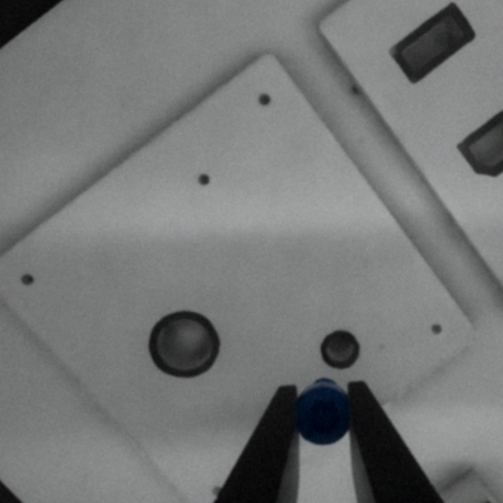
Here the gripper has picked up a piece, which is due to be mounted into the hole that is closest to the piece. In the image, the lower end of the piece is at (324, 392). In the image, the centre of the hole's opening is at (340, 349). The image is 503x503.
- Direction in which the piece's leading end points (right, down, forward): [-0.06, 0.09, 0.99]
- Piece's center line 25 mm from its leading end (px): (324, 412)
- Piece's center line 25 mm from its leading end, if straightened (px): (326, 438)
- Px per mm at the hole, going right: 3.1
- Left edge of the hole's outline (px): (326, 351)
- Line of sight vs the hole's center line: 20.1 degrees

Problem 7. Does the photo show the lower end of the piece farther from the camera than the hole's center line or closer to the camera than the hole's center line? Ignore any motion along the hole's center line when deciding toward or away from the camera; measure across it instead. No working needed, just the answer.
Farther

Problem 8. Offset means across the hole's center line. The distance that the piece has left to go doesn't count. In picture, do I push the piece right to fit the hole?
Yes

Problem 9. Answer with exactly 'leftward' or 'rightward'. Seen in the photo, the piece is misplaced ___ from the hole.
leftward
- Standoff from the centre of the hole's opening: 28.2 mm
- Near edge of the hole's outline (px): (338, 336)

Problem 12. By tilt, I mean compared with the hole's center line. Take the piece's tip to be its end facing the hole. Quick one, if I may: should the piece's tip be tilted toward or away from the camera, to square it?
Toward

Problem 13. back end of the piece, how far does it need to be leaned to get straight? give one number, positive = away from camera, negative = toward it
+14.3°
